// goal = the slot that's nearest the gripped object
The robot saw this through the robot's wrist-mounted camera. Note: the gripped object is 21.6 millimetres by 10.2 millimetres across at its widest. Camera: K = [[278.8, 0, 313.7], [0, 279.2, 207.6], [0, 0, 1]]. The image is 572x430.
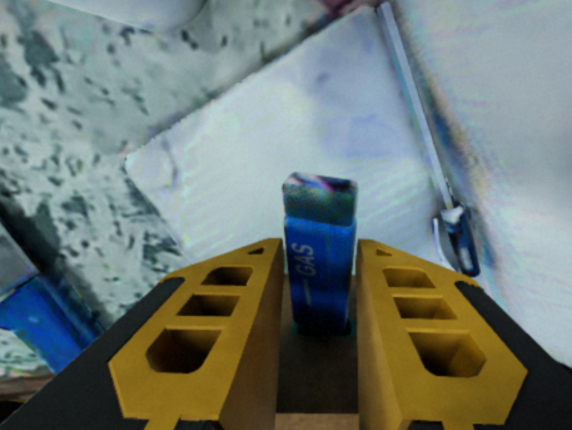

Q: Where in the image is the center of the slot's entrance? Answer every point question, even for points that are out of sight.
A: (323, 325)

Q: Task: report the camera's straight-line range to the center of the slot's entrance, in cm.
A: 12.5 cm

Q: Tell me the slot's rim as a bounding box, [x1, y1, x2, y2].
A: [296, 315, 351, 335]

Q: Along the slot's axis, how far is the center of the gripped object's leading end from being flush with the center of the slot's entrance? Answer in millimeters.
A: 1.9 mm

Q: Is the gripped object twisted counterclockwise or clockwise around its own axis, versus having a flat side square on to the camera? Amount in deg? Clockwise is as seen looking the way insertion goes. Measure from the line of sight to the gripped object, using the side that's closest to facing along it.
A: Clockwise, 16°

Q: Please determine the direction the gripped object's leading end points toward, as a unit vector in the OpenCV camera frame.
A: [0.01, 0.81, 0.59]

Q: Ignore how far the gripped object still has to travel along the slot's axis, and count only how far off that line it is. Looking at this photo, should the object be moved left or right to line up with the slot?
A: It should be moved right.

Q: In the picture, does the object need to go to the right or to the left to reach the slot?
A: It needs to go to the right.

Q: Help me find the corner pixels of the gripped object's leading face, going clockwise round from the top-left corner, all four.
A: (300, 305), (346, 318), (341, 339), (292, 324)

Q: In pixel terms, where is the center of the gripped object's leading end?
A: (319, 321)

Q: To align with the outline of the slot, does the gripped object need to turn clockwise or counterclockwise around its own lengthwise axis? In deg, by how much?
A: Counterclockwise, 18°

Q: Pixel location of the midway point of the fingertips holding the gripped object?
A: (320, 246)

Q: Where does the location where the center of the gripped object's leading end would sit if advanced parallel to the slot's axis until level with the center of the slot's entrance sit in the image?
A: (319, 324)

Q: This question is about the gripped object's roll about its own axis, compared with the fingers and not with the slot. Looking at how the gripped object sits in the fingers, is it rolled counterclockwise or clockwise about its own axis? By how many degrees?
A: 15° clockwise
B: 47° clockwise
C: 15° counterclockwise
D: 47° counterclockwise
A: A

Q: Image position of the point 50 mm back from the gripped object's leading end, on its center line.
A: (320, 228)

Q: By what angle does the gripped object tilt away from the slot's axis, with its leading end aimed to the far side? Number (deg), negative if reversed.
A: 17
